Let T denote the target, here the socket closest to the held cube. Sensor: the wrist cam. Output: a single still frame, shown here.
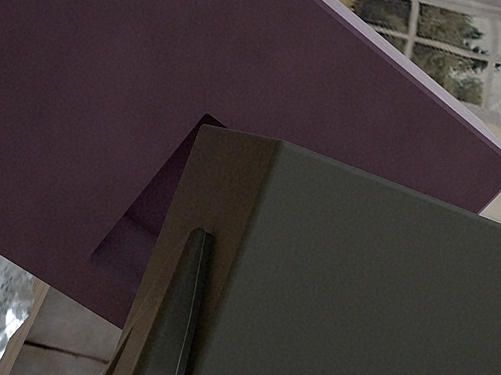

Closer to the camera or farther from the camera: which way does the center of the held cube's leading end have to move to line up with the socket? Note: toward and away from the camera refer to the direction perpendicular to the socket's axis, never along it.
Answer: Farther
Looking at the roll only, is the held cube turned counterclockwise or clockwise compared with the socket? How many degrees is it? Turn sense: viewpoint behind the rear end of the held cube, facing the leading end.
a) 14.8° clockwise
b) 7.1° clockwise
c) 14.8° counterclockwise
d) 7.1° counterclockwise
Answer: c
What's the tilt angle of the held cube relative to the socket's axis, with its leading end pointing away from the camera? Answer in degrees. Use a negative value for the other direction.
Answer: 18.5
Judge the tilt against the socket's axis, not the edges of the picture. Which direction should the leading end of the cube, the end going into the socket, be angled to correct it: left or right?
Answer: right
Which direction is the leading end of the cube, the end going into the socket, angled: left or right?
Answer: left
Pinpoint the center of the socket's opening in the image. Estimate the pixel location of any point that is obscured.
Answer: (227, 246)
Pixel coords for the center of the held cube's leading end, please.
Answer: (268, 273)
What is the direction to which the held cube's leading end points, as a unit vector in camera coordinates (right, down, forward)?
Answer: [-0.38, -0.04, 0.92]
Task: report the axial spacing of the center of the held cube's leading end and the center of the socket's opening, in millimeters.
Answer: 29.2 mm
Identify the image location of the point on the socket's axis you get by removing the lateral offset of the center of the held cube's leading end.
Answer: (215, 311)
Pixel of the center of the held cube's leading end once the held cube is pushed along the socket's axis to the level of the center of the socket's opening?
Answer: (272, 214)
